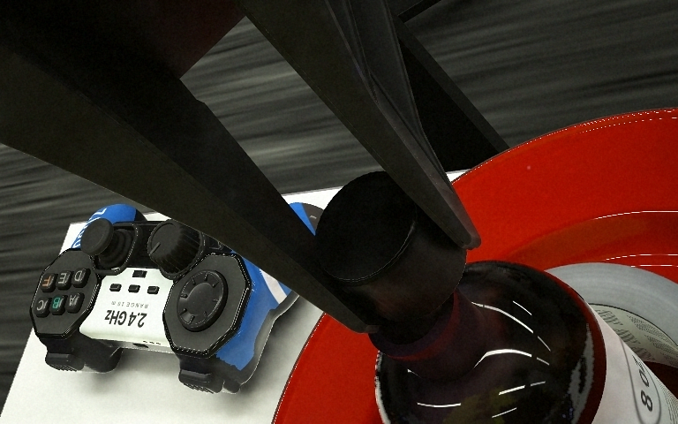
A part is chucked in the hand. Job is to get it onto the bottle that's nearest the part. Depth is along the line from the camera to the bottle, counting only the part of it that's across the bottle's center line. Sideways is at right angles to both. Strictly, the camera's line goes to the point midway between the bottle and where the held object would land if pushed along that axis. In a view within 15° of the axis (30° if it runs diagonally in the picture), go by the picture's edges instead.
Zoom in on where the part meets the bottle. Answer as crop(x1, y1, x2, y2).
crop(280, 124, 580, 424)
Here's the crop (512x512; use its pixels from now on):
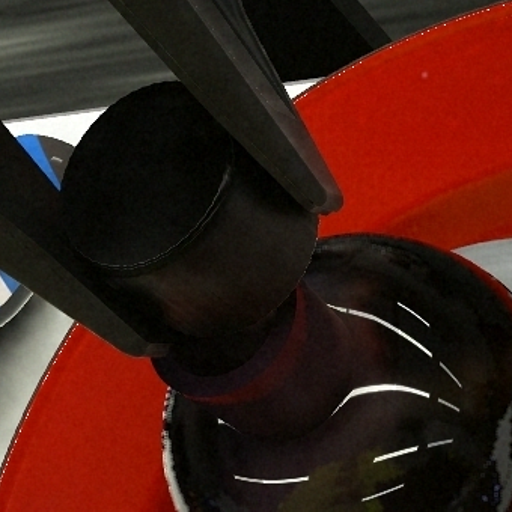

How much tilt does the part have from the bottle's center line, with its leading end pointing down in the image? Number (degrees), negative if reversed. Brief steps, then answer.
Leading end at (228, 240)
20 mm back along its center line: (143, 177)
If it were straight, that would be at (146, 169)
The difference has a component of 8.6 px down in the image
At about 8.27 px/mm, that's 8.6 / 8.27 = 1.0 mm
Its tail end leans asin(1.0 / 20) = 3° that way, so its leading end points up in the image
Answer: -3

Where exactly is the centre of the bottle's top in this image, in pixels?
(219, 316)

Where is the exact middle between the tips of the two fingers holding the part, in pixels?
(246, 274)

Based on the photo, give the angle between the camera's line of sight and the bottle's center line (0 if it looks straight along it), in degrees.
40°

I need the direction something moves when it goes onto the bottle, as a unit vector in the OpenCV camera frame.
[0.55, 0.47, 0.69]

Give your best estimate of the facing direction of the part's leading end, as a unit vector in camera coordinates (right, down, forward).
[0.57, 0.42, 0.71]

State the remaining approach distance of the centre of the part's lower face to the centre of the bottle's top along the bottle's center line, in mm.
3.9 mm

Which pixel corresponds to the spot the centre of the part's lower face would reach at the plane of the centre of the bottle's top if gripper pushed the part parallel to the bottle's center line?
(243, 253)

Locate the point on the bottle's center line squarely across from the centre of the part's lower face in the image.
(204, 304)

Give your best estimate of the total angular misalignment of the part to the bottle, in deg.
3°
